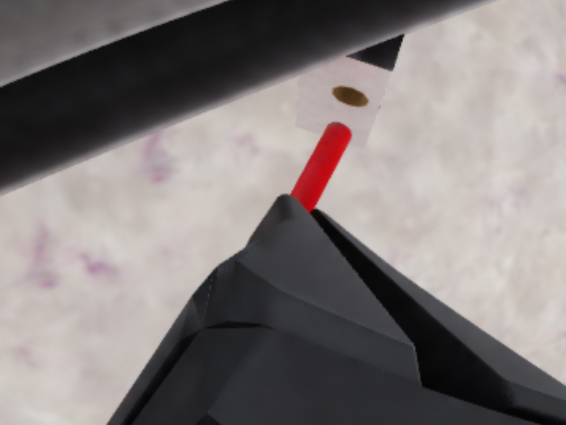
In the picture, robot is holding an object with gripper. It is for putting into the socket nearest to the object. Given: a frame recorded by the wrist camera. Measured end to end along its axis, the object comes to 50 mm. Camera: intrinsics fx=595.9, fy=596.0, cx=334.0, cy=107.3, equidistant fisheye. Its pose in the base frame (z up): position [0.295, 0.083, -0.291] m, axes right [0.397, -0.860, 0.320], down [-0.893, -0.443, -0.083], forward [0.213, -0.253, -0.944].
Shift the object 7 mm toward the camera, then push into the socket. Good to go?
Not yet. That move goes the wrong way. Swing the object's tail end 8 deg right and 8 deg toward the camera, pivoting on its leading end. Shift the object 7 mm away from the camera. Then guide it straight in.

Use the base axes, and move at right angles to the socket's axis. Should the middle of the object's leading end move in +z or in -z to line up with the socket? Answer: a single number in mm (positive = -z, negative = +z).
7

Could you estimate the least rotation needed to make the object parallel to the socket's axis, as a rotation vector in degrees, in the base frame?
[1, 10, 6]

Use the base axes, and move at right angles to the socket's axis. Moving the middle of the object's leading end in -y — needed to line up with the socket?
yes

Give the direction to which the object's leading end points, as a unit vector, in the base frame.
[0.99, -0.10, -0.08]
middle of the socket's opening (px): (350, 96)
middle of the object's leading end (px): (343, 125)
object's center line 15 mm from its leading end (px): (312, 182)
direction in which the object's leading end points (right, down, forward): [0.46, -0.84, 0.31]
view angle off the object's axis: 73 deg
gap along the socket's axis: 11 mm
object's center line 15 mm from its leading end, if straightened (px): (322, 184)
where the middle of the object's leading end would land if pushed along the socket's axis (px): (357, 84)
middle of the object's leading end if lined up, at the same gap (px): (336, 135)
